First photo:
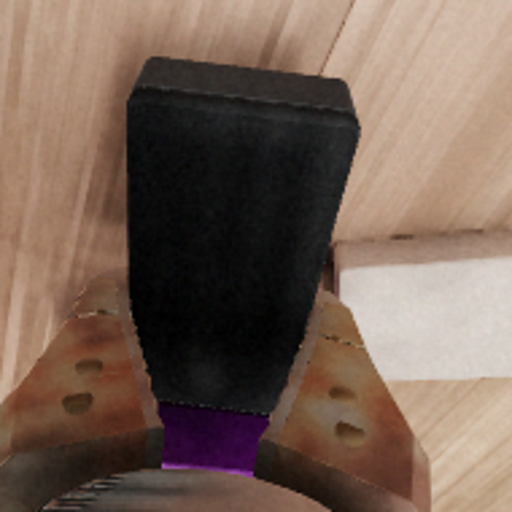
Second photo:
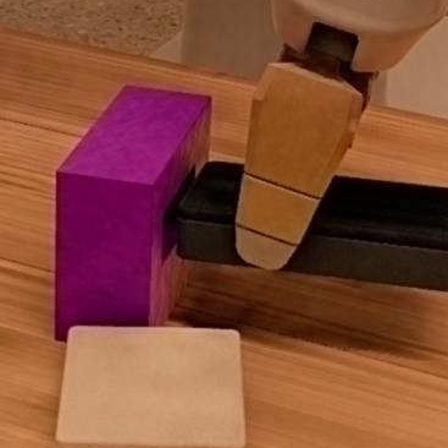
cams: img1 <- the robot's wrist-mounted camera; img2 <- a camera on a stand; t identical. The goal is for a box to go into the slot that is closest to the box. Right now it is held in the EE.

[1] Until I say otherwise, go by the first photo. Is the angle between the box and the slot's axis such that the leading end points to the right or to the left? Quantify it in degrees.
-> Right, 1°

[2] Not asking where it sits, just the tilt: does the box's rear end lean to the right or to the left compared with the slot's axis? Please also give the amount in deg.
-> Left, 1°

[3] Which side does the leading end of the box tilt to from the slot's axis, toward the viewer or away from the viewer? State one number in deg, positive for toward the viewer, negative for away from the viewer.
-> -1

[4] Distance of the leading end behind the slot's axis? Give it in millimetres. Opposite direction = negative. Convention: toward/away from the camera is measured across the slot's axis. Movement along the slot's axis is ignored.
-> -3
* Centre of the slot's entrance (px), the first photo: [215, 381]
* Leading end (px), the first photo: [209, 379]
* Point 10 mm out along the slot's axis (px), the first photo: [217, 366]
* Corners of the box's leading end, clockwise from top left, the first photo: [144, 345], [279, 361], [281, 417], [133, 399]
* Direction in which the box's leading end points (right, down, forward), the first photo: [-0.08, 0.80, 0.60]
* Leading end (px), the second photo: [189, 207]
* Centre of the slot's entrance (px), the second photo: [178, 214]
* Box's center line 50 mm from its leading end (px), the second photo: [293, 220]
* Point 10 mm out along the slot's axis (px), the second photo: [199, 216]
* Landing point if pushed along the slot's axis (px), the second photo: [180, 206]
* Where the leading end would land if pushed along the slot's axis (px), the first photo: [208, 386]
